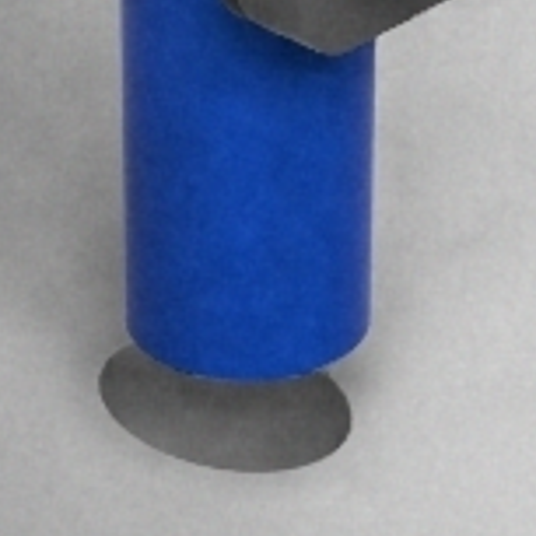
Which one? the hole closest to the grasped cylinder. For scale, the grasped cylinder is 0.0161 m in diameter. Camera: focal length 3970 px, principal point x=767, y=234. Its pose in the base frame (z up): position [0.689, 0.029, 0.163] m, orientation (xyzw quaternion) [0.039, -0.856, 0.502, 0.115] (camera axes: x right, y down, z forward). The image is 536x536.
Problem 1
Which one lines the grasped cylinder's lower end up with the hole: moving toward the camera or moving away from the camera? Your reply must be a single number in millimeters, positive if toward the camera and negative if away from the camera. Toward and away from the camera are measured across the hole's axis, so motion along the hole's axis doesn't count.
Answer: -0.4

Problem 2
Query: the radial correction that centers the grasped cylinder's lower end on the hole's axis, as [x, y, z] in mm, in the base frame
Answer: [0.4, -0.4, 0.0]

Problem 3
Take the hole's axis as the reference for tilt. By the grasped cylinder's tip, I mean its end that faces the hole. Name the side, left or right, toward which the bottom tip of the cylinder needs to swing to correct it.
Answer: left

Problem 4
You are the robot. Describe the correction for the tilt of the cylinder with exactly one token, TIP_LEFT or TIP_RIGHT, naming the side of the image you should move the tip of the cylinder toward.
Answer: TIP_LEFT

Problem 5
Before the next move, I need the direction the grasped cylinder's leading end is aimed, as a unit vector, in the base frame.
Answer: [-0.17, -0.01, -0.99]

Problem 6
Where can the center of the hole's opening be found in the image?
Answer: x=226, y=397

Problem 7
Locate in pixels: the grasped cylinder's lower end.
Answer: x=248, y=322

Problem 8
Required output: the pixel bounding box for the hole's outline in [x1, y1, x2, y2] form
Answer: [101, 329, 351, 469]

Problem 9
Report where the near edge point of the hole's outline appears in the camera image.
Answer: x=212, y=465

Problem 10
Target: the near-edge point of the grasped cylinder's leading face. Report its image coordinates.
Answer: x=235, y=386

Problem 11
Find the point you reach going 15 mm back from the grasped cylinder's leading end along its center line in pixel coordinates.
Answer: x=248, y=122

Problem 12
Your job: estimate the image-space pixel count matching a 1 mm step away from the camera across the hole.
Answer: 8.0

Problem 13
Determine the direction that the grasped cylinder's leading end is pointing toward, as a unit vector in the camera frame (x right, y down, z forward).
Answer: [-0.07, 0.87, 0.50]

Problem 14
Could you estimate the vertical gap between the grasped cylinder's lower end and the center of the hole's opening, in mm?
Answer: 6.4

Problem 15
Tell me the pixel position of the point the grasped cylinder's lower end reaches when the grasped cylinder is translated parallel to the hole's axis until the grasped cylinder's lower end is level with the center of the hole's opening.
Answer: x=231, y=402

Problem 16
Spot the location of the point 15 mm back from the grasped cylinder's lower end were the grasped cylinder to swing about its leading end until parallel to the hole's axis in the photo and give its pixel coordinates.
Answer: x=289, y=126

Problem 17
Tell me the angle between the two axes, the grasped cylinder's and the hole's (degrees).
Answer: 10
